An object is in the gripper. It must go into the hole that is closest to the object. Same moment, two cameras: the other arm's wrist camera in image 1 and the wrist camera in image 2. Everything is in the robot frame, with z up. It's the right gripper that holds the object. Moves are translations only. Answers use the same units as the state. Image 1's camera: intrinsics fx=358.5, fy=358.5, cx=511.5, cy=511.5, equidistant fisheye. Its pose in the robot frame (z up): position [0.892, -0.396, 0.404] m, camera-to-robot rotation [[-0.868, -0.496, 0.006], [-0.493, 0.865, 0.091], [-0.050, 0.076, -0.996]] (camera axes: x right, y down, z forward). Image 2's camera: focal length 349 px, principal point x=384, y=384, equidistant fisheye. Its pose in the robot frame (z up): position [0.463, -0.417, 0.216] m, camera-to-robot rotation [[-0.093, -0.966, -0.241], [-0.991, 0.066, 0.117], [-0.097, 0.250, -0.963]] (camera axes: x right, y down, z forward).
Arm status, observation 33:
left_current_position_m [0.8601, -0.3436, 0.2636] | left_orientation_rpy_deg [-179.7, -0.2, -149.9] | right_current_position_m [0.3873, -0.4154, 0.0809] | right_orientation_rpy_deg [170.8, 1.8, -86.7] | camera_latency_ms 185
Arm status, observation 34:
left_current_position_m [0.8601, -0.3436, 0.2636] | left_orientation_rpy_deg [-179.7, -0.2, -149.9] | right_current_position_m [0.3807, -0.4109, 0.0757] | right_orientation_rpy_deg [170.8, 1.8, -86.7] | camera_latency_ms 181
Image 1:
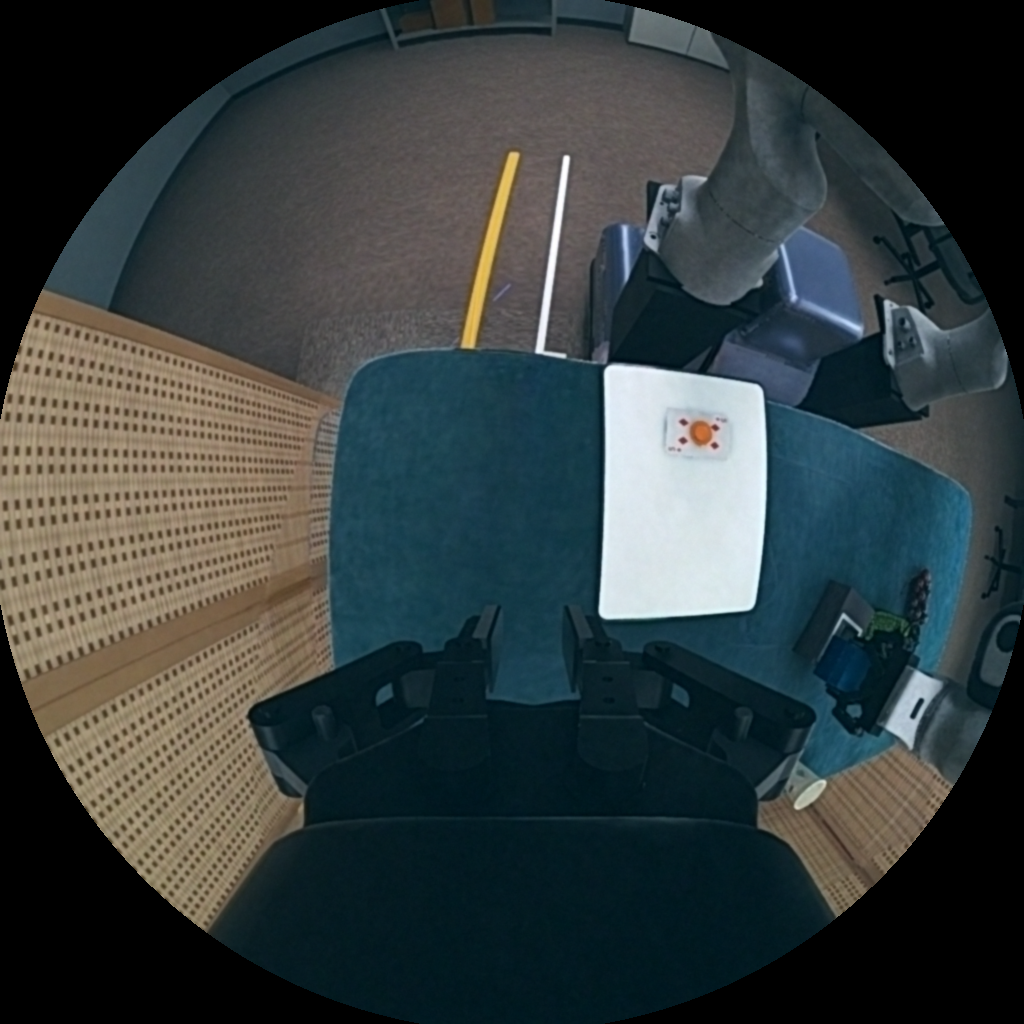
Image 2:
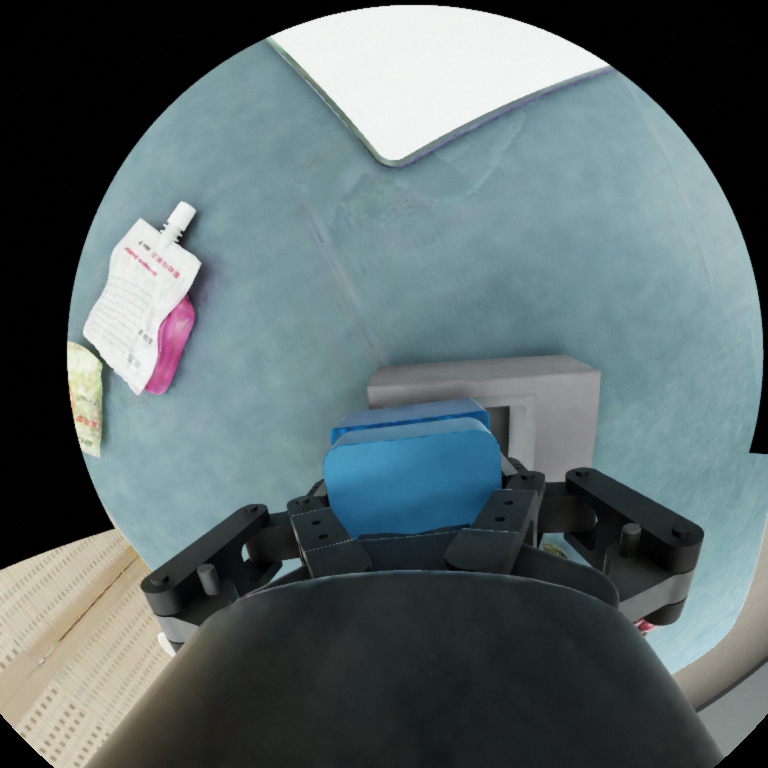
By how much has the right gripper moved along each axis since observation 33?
[-0.0066, 0.0045, -0.0052]
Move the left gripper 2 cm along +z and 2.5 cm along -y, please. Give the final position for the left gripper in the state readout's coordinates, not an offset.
[0.8601, -0.3686, 0.2836]
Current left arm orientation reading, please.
[-179.7, -0.2, -149.9]
